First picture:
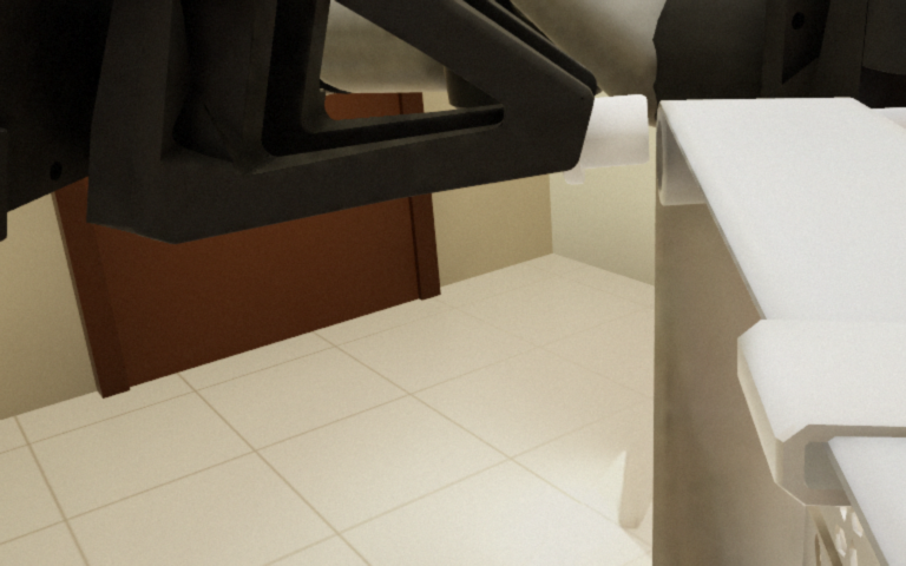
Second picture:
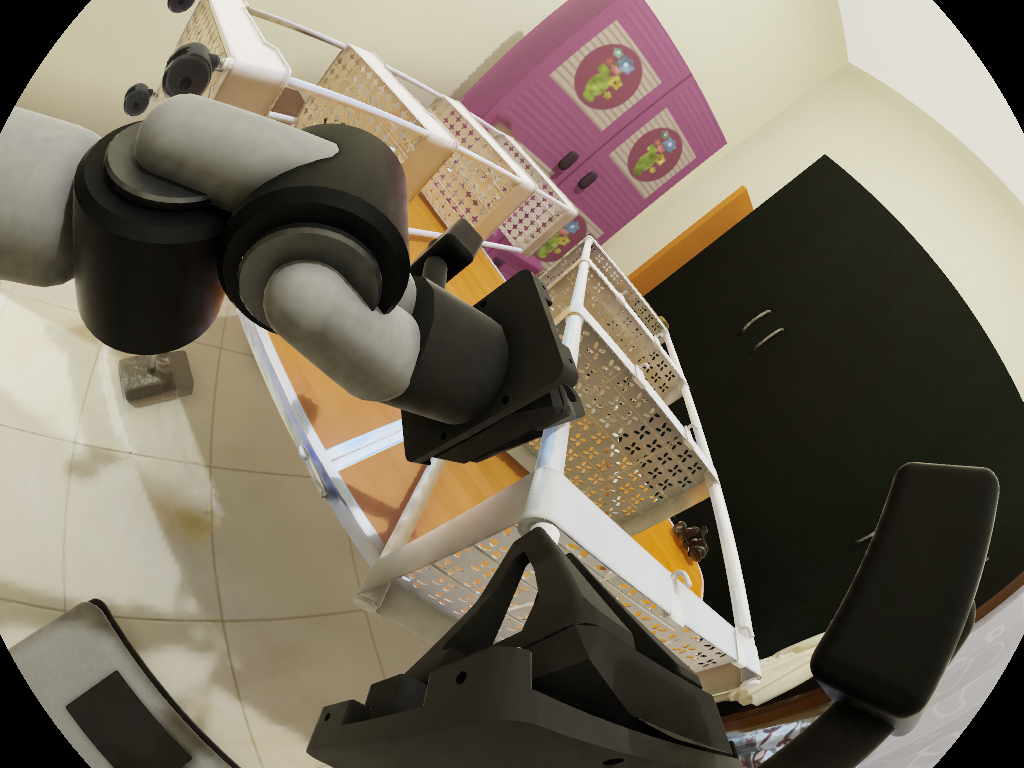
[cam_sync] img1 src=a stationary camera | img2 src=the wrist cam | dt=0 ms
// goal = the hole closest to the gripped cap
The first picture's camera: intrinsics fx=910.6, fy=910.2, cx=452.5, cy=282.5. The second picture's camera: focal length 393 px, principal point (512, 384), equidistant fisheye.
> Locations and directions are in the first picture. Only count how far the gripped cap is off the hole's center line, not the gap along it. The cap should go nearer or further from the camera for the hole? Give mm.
Further, 1 mm.

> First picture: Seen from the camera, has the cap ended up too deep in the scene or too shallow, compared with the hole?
Too shallow

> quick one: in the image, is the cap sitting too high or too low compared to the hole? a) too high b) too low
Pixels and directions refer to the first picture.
a

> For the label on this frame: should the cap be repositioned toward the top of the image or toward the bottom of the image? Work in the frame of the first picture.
Bottom

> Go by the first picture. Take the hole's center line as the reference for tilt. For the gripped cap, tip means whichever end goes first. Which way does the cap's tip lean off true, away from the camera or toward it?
Toward

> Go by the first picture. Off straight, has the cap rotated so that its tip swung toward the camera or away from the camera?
Toward the camera
